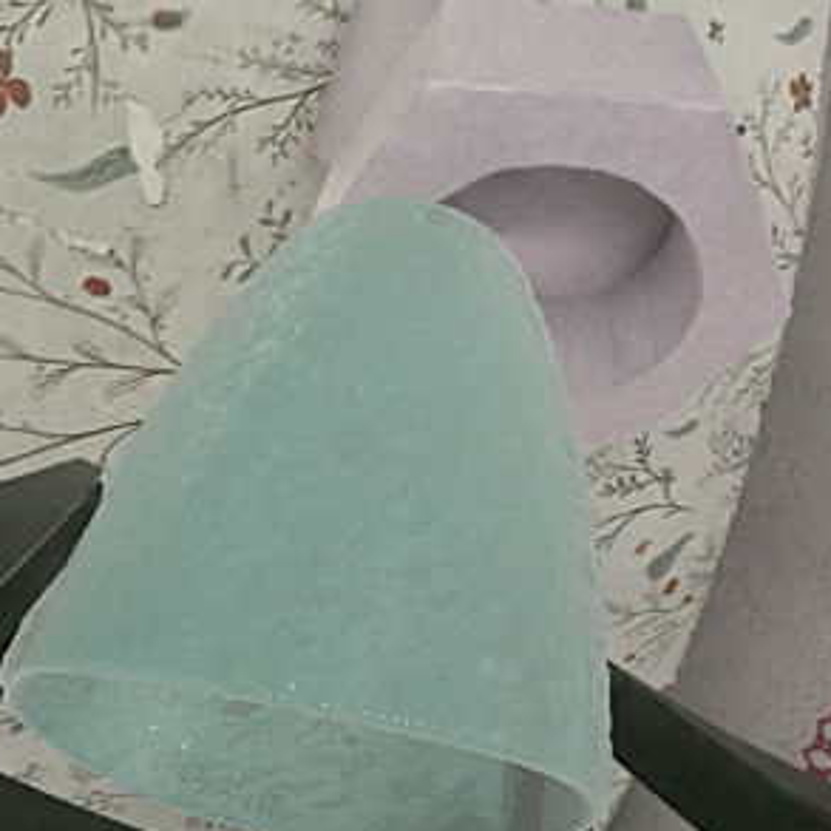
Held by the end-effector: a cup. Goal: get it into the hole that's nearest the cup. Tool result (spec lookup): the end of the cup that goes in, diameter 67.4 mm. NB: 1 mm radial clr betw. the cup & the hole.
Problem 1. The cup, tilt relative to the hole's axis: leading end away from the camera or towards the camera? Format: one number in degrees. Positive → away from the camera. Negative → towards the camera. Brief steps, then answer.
Leading end at (400, 300)
50 mm back along its center line: (358, 501)
If it were straight, that would be at (353, 504)
The difference has a component of 3.5 px towards the camera
At about 3.35 px/mm, that's 3.5 / 3.35 = 1.0 mm
Its tail end leans asin(1.0 / 50) = 1° that way, so its leading end points away from the camera
Answer: +1
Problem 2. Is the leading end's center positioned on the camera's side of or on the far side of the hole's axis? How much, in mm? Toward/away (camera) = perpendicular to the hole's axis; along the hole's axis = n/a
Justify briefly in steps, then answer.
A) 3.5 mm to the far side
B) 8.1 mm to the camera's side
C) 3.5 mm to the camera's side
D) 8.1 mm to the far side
Leading end at (400, 300), hole at (548, 298)
Gap along the axis ≈ 13.8 mm
Pushed straight in, it lands at (410, 257)
Its miss has a component of 28.1 px towards the camera
Scale that way ≈ 3.49 px/mm
Offset = 28.1 / 3.49 = 8.1 mm
Answer: B
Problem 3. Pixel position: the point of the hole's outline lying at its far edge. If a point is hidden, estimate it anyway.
(528, 401)
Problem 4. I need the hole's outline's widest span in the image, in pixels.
311 px
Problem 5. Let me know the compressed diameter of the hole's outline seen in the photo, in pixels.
236 px
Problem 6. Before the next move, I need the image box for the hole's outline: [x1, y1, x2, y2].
[392, 165, 703, 401]
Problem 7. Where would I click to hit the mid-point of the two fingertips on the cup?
(325, 607)
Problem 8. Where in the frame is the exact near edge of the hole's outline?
(569, 164)
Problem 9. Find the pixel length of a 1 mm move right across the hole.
4.5
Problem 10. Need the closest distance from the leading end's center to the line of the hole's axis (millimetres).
32.1 mm
